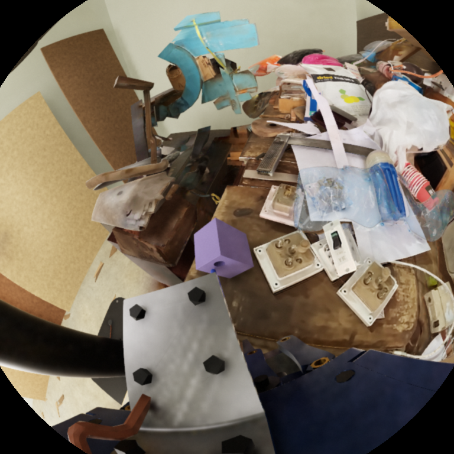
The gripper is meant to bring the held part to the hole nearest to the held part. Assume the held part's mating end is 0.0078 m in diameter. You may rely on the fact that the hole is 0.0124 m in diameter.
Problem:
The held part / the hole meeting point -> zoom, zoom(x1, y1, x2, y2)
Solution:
zoom(160, 220, 260, 320)
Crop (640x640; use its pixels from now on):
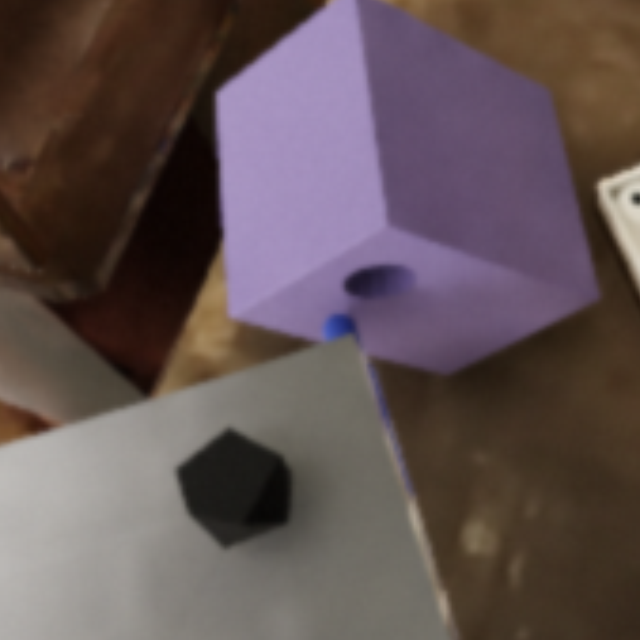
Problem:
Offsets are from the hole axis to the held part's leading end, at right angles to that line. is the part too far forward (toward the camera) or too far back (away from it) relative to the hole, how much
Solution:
too far back, 10.0 mm
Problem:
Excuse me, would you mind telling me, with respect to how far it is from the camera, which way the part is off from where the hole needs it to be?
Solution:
Too far from the camera
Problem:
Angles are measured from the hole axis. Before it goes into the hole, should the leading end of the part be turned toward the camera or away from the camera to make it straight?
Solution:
toward
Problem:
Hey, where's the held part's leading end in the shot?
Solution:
[337, 321]
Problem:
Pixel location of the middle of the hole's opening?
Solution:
[380, 282]
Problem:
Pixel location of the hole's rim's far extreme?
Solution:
[381, 298]
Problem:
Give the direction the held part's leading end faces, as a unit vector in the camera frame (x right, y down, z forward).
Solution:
[-0.27, -0.62, 0.74]
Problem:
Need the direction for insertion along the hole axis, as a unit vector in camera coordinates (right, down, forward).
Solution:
[-0.14, -0.79, 0.60]
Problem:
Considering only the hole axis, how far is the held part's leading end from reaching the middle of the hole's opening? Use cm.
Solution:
0.18 cm
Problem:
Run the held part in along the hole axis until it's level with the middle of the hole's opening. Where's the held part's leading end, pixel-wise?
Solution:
[336, 312]
